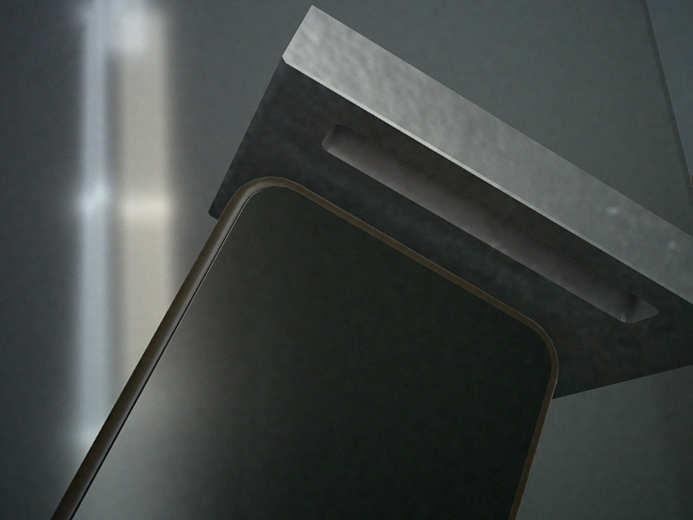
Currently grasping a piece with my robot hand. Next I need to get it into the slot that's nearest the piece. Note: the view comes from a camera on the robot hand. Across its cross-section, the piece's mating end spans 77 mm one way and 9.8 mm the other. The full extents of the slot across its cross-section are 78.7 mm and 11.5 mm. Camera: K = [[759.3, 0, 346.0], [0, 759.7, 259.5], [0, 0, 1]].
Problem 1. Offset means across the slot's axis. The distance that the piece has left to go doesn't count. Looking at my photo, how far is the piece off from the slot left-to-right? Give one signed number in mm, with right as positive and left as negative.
-13.4 mm
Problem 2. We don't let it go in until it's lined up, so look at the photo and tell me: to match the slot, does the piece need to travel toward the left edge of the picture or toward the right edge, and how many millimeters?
Toward the right edge, 13.4 mm
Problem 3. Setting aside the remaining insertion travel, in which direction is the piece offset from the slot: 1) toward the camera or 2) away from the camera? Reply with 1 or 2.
2
